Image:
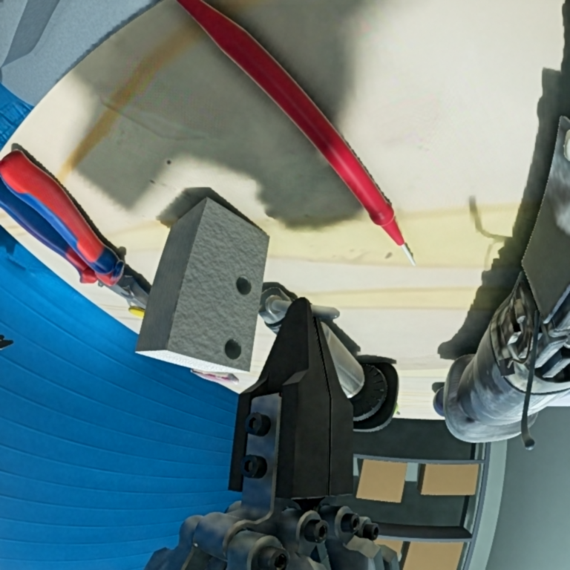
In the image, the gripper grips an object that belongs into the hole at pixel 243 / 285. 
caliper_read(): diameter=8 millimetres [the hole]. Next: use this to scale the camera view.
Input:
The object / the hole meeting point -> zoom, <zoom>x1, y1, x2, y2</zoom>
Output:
<zoom>220, 240, 350, 370</zoom>
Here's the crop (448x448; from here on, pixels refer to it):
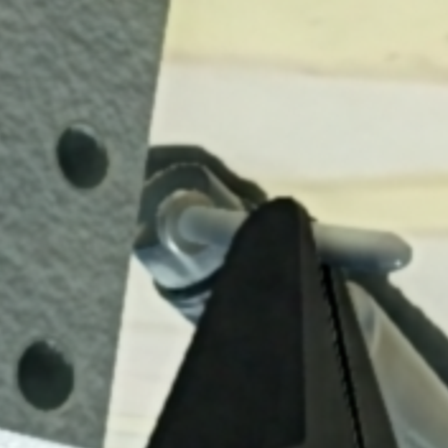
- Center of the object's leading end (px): (176, 221)
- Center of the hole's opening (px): (83, 156)
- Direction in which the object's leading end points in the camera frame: [-0.65, -0.04, 0.76]
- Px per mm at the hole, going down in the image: 8.2
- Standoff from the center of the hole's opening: 15.3 mm
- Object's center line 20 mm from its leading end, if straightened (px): (321, 186)
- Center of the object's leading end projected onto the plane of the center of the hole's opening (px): (88, 241)
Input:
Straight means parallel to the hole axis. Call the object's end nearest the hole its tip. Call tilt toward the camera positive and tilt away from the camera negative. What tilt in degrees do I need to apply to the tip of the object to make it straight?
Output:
+10°
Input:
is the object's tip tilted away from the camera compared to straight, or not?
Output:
yes
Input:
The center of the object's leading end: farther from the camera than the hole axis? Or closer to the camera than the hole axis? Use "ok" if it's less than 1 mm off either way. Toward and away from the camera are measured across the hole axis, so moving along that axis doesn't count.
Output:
Closer
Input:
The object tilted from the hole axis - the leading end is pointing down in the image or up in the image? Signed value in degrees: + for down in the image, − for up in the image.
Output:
-13
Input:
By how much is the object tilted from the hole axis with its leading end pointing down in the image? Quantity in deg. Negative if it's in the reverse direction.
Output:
-13
